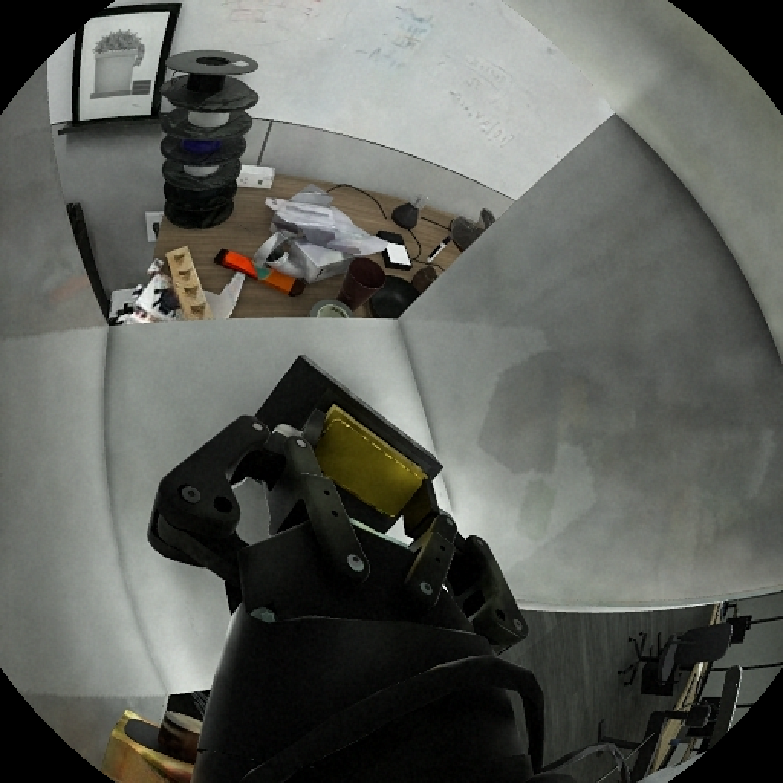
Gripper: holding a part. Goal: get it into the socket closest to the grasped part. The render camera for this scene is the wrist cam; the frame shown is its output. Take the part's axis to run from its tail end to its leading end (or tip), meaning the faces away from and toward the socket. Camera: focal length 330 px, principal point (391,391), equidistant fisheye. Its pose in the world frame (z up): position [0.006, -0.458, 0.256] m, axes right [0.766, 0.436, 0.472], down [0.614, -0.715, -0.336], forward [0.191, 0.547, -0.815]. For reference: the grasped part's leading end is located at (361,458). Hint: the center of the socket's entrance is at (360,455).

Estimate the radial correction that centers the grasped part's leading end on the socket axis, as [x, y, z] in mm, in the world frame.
[-0.1, 0.1, 0.0]
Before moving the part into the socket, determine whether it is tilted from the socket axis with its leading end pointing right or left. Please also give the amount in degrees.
4 degrees left
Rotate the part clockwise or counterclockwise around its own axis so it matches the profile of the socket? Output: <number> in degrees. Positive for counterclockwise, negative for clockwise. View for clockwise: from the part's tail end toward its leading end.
0
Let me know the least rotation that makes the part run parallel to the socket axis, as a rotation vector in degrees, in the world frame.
[3, -1, -1]
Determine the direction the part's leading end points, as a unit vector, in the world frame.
[-0.03, 0.52, -0.86]
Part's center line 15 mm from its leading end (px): (364,466)
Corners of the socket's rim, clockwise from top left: (334,400), (419,465), (385,504), (299,444)
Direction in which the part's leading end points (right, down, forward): [-0.20, -0.10, 0.97]
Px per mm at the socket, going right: 1.7
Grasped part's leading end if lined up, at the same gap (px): (361,457)
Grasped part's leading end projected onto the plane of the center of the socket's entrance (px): (360,455)
